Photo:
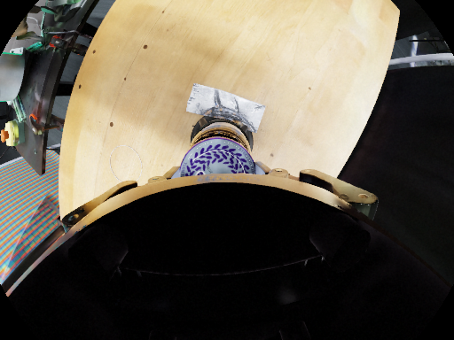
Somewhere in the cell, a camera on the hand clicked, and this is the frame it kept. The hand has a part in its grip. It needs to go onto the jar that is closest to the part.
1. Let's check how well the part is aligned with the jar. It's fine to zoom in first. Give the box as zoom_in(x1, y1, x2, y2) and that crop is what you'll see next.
zoom_in(140, 110, 270, 240)
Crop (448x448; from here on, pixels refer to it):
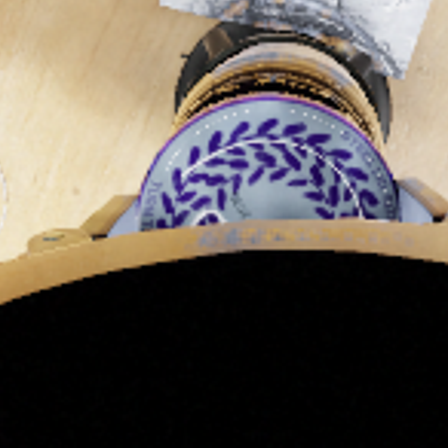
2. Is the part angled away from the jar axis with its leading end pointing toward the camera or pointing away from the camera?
Away
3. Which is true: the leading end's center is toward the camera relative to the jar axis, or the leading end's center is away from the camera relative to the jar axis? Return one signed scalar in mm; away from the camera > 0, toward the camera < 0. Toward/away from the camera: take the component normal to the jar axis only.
+4.5
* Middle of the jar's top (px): (269, 191)
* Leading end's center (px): (268, 227)
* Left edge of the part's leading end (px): (137, 203)
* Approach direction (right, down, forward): [0.01, -0.31, 0.95]
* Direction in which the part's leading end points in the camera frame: [-0.07, -0.16, 0.98]
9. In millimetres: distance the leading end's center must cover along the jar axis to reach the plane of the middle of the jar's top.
Hard to tell from this far: probably 1 to 18 mm. A closer look would help.
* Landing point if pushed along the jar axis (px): (272, 207)
